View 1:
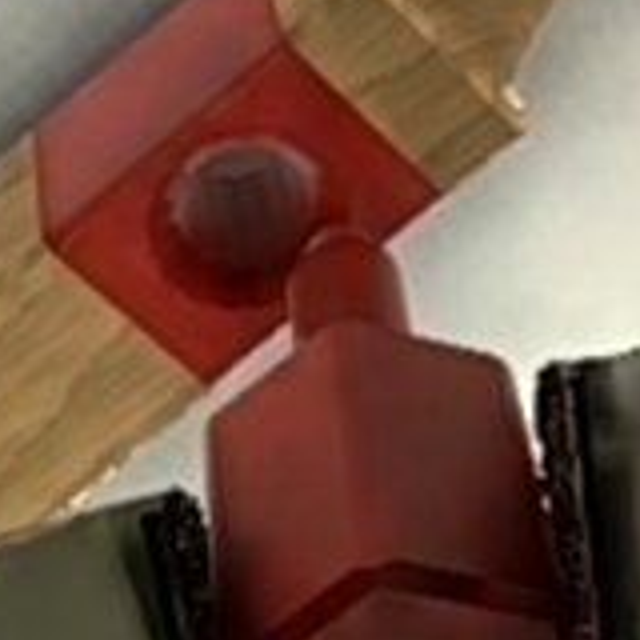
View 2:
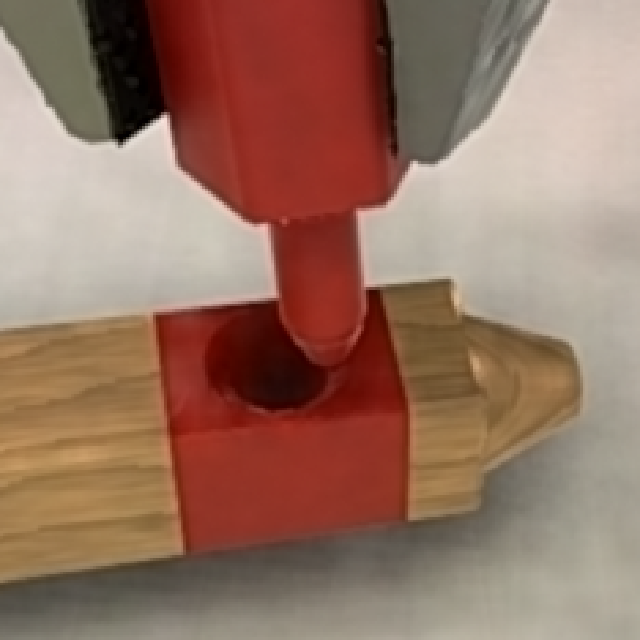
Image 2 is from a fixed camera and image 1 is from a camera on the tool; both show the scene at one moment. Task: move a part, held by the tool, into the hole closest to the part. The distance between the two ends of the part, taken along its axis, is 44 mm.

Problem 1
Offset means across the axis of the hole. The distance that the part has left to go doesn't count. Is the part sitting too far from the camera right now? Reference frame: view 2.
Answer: No
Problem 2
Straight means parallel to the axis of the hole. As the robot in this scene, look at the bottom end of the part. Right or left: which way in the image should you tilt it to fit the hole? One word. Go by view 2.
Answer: left
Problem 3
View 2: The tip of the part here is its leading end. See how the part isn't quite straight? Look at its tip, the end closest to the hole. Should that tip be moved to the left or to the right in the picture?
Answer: Left
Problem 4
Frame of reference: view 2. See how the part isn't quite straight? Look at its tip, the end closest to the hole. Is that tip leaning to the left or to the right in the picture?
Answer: Right
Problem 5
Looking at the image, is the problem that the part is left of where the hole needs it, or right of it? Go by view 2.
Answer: It's right of it.
